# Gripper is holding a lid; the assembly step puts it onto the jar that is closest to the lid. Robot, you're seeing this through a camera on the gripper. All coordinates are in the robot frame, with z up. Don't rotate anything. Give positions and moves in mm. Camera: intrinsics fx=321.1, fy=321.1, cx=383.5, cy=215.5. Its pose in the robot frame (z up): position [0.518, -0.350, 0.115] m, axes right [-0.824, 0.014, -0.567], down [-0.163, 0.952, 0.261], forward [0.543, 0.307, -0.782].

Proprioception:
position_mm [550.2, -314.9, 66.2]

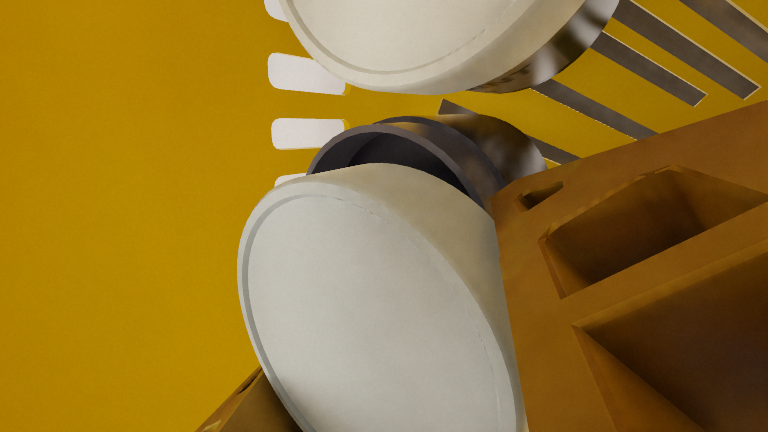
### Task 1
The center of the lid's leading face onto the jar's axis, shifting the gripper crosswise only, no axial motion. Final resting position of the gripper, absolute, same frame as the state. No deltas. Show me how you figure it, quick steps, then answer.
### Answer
Now at [550.2, -314.9, 66.2]
Move by [7.0, -8.9, 0.0]
x: 550.2 + 7.0 = 557.2
y: -314.9 - 8.9 = -323.8
z: 66.2 + 0.0 = 66.2
Answer: [557.2, -323.8, 66.2]
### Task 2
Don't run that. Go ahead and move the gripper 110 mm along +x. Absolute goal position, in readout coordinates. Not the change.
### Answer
[660.2, -314.9, 66.2]
